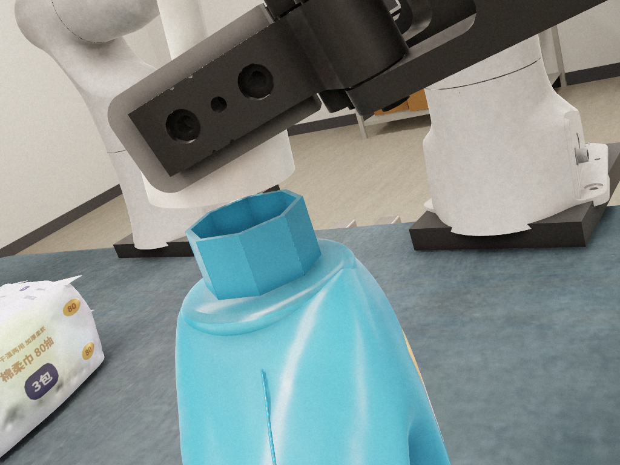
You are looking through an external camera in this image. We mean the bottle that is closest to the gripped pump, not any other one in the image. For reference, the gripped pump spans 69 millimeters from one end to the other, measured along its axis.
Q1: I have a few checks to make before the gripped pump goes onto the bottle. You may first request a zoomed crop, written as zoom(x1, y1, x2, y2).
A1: zoom(20, 0, 370, 350)
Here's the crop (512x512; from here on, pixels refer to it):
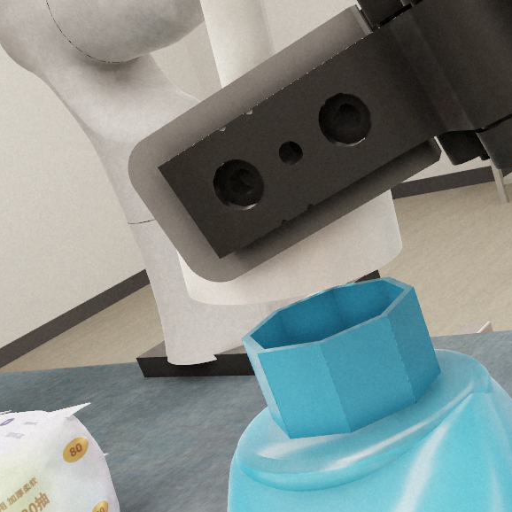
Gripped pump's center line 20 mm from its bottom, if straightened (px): [252, 148]
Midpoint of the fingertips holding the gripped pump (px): [241, 169]

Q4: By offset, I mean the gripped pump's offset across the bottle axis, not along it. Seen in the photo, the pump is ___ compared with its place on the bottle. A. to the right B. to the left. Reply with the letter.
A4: B
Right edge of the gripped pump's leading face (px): [400, 241]
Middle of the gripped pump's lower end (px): [296, 266]
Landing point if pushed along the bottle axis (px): [314, 315]
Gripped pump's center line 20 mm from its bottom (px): [266, 145]
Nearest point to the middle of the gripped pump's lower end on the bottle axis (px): [308, 262]
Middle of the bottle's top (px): [326, 312]
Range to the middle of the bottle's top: 16.2 cm
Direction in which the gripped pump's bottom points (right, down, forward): [0.18, 0.92, 0.35]

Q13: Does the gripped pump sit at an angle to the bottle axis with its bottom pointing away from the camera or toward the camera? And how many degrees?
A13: 1.7° away

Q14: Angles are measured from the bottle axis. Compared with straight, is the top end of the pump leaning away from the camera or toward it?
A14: Toward
